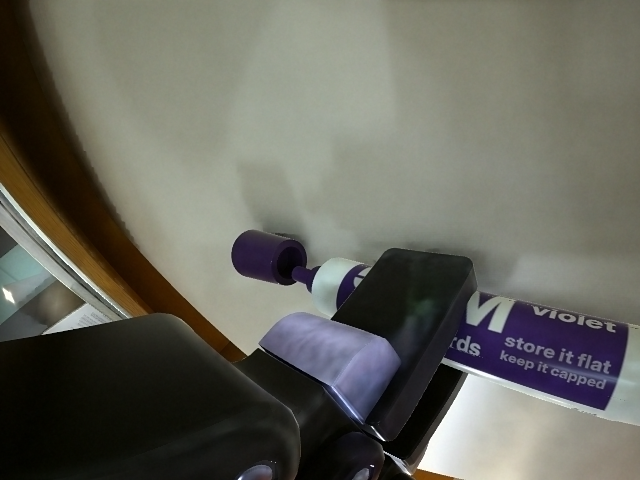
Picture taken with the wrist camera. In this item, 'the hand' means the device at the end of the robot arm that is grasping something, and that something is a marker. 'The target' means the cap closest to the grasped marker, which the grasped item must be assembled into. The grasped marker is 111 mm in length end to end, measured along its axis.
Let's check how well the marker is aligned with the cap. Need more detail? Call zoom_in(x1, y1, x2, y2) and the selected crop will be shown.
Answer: zoom_in(260, 210, 390, 340)
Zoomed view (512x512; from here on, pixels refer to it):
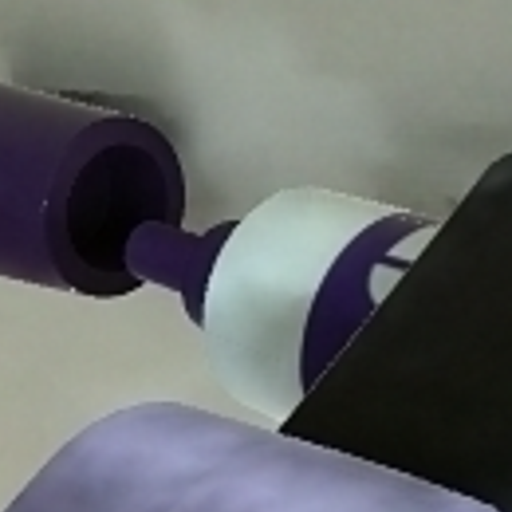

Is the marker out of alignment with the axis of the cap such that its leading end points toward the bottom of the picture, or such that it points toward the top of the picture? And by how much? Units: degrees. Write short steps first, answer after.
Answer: Leading end at [134, 244]
20 mm back along its center line: [298, 302]
If it were straight, that would be at [311, 291]
The difference has a component of 13.1 px toward the bottom of the picture
At about 13.69 px/mm, that's 13.1 / 13.69 = 1.0 mm
Its tail end leans asin(1.0 / 20) = 3° that way, so its leading end points toward the top of the picture
So: Up, 3°

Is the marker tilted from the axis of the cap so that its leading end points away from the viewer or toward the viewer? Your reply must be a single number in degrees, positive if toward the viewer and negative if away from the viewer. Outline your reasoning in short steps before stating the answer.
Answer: If it were straight, the marker would be seen about 42° from end-on
It's seen about 39° from end-on
Its tail end leans 42 - 39 = 3° toward the viewer, so its leading end points away from the viewer
So: -3

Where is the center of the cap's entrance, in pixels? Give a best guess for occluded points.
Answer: [118, 208]

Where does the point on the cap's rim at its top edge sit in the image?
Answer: [135, 144]

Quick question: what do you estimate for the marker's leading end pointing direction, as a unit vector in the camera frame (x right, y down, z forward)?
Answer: [-0.65, -0.13, 0.75]

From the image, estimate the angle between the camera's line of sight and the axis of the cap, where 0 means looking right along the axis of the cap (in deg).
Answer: 41°

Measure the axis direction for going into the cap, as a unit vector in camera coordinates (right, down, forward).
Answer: [-0.70, -0.10, 0.70]

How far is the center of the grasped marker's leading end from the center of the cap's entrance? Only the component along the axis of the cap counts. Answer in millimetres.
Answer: 2.5 mm

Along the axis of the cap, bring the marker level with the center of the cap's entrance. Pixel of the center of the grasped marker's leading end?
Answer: [115, 239]
